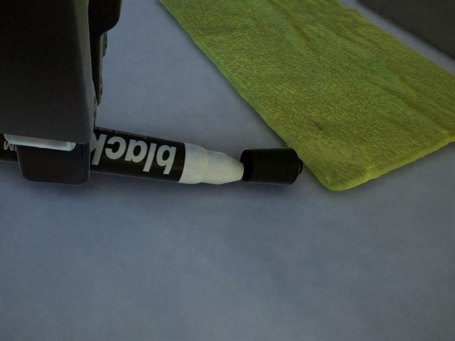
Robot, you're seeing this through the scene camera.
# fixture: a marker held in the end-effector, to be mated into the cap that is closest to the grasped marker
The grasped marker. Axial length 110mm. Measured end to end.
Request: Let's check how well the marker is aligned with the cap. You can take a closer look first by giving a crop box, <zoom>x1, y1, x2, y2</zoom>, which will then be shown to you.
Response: <zoom>120, 90, 270, 240</zoom>
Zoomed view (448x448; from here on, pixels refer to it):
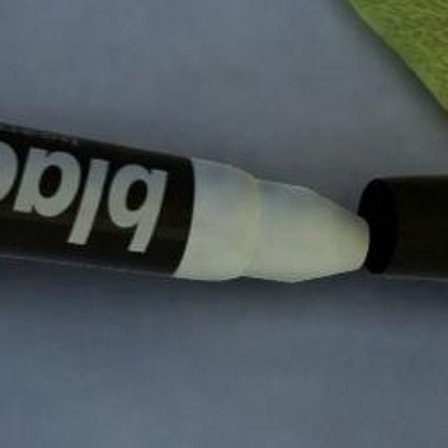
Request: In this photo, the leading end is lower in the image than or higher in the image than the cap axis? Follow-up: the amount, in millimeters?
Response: lower, 2.8 mm
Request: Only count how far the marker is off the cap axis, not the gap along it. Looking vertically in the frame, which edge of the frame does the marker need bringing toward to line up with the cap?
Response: The top edge
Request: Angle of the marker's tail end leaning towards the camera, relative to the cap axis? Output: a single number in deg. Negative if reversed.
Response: 0
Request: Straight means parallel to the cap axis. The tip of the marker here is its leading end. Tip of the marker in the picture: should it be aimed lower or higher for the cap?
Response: higher
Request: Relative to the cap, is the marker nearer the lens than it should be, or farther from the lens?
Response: Farther
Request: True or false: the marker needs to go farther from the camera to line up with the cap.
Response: False
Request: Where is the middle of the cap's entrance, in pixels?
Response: (377, 226)
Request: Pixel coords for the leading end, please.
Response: (357, 244)
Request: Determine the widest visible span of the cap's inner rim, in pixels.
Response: 95 px
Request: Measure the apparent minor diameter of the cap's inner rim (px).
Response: 41 px
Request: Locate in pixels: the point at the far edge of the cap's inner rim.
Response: (357, 226)
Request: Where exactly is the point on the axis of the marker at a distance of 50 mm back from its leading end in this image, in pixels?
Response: (22, 192)
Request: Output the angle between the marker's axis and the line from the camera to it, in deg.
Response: 66°
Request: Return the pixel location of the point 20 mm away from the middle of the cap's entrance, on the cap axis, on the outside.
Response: (252, 224)
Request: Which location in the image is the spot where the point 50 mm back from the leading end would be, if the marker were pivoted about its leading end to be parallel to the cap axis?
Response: (18, 242)
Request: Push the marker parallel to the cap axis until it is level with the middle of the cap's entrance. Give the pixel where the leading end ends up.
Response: (371, 244)
